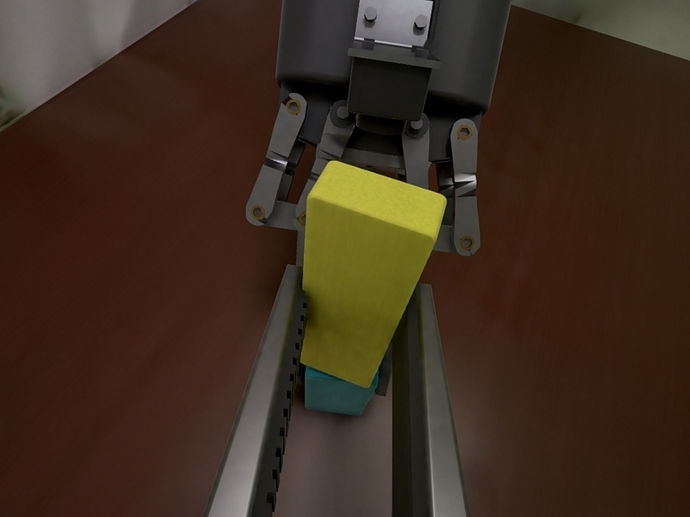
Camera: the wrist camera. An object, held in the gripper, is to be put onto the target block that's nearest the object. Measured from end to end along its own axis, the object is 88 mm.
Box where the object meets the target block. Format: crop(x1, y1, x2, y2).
crop(220, 110, 500, 390)
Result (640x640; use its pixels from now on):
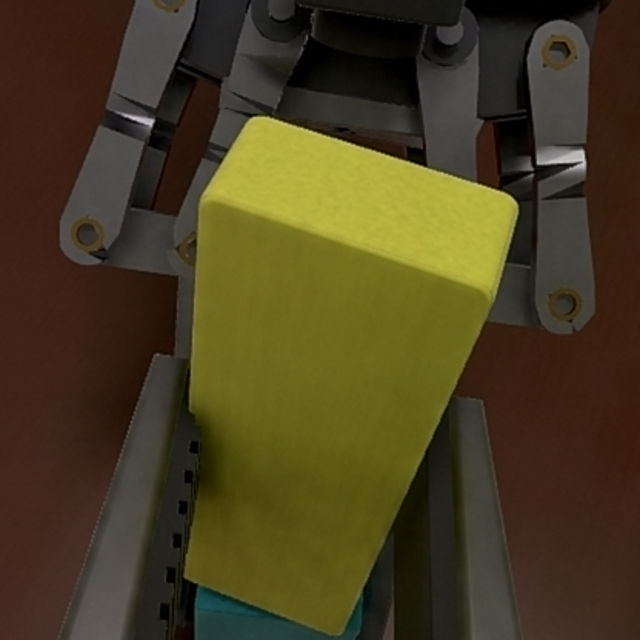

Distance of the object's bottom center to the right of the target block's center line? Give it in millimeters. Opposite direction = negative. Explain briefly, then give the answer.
Bottom at [272, 573], target block at [282, 577]
Gap along the axis ≈ 1.9 mm
Pushed straight on, it lands at [271, 577]
Its miss has a component of 10.9 px to the left
Scale that way ≈ 5.82 px/mm
Offset = 10.9 / 5.82 = 1.9 mm
Answer: -1.9

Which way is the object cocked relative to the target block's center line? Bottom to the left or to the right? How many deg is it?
1° left

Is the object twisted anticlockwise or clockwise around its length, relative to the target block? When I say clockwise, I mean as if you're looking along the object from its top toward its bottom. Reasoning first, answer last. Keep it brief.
Across its bottom, its midline runs from [194, 544] to [350, 603]
Matched to the target block, that would run from [189, 562] to [354, 585]
So it's rolled about 14° clockwise
Answer: Clockwise

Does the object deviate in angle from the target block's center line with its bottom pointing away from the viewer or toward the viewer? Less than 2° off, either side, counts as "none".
Toward

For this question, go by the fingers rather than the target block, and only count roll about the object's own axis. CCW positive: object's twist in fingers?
-14°

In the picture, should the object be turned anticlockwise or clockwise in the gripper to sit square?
anticlockwise

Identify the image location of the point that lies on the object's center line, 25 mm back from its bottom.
[288, 505]

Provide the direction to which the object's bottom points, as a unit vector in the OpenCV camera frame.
[-0.11, 0.60, 0.79]

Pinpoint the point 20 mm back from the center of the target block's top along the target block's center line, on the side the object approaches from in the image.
[292, 537]

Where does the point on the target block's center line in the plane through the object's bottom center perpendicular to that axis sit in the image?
[283, 574]

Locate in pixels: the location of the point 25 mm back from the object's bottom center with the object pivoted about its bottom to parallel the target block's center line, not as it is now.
[283, 521]
